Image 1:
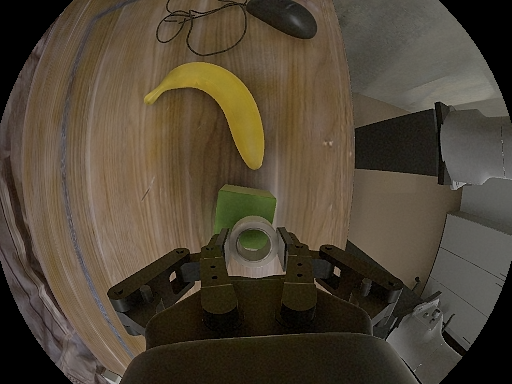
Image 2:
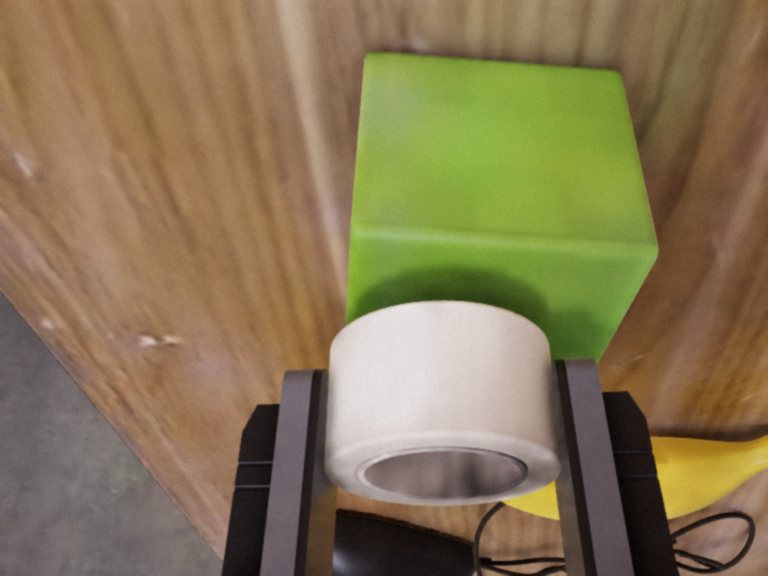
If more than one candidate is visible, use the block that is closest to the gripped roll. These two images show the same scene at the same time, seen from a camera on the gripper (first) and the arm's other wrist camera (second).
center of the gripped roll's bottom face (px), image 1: (253, 237)
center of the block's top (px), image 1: (243, 222)
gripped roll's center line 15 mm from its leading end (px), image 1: (253, 242)
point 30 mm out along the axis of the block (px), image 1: (243, 234)
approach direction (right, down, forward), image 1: [-0.06, -0.15, 0.99]
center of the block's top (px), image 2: (481, 327)
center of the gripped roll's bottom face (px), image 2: (438, 352)
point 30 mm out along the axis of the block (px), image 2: (487, 467)
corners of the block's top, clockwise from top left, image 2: (350, 231), (663, 254), (580, 398), (342, 383)
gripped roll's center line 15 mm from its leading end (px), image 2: (440, 430)
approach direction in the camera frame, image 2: [0.04, -0.81, 0.59]
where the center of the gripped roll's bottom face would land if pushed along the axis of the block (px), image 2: (438, 299)
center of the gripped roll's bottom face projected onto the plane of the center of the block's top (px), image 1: (252, 232)
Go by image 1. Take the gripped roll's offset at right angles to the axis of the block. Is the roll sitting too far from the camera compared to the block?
Yes
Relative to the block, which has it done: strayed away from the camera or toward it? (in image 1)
away
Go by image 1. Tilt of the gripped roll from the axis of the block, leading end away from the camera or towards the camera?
away
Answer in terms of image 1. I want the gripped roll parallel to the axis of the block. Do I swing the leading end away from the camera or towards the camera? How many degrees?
6° towards
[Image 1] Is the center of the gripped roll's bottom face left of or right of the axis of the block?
right
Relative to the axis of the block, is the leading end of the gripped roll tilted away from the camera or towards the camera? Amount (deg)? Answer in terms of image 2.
6° towards
